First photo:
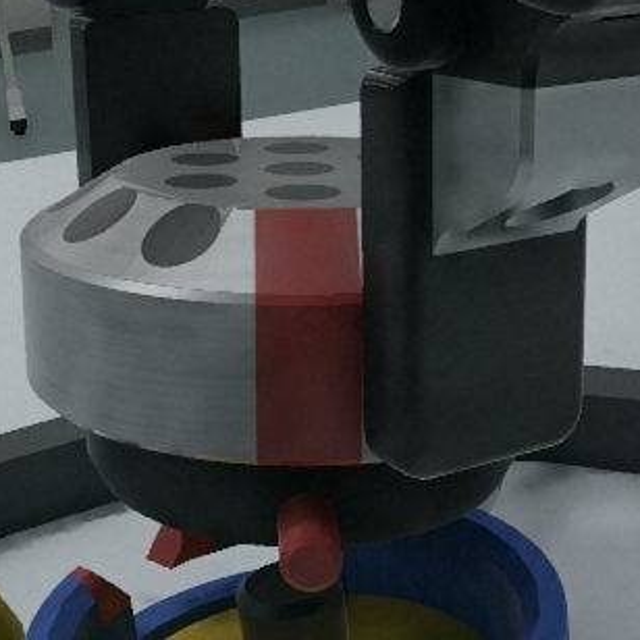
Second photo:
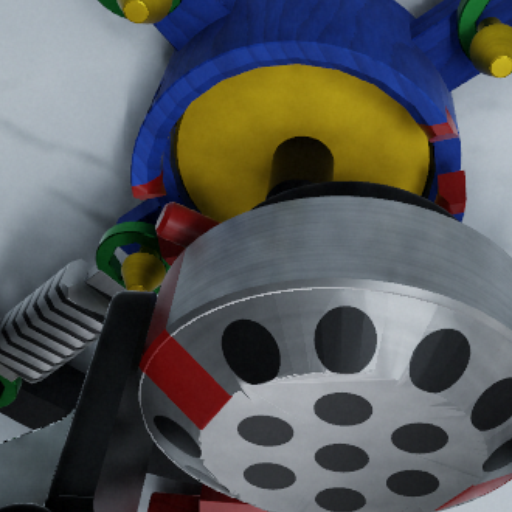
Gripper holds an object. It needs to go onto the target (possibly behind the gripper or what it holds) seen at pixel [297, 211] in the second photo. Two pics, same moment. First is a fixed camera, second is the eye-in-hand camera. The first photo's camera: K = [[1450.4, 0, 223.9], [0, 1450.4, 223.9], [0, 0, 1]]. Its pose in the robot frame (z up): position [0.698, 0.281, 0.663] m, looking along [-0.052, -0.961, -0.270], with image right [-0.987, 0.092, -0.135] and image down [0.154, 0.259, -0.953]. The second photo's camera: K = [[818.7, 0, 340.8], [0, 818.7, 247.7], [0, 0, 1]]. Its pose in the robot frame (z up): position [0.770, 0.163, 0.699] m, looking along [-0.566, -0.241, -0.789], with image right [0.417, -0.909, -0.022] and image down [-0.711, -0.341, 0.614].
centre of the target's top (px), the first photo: (287, 581)
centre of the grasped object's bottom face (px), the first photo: (300, 460)
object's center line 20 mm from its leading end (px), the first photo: (300, 297)
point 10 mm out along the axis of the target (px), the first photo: (275, 500)
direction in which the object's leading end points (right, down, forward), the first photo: [0.02, 0.97, 0.23]
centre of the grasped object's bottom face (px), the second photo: (350, 281)
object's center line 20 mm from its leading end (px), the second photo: (346, 373)
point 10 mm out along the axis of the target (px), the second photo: (294, 245)
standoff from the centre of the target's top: 8.3 mm
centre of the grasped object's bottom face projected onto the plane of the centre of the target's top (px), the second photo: (351, 252)
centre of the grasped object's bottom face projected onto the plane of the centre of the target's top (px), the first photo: (309, 523)
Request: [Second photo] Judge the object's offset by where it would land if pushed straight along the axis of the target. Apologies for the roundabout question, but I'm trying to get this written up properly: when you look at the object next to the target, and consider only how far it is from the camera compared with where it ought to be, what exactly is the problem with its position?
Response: It's too far from the camera
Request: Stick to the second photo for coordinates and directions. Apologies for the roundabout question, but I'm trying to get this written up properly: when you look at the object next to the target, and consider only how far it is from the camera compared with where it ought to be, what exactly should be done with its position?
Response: Move it closer to the camera
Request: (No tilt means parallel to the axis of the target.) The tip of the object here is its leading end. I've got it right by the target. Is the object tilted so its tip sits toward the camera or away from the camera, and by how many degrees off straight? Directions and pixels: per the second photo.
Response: Tip toward the camera, 7.1°
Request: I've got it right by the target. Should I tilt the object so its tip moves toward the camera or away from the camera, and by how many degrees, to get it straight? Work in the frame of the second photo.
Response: Tip away from the camera, 7.1°
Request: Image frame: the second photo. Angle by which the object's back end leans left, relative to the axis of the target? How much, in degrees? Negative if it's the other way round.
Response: 1.0
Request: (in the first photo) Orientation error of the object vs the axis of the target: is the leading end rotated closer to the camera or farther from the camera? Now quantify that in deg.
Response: 2.2° closer
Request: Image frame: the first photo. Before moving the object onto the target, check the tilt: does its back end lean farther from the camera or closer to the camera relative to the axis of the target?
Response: farther
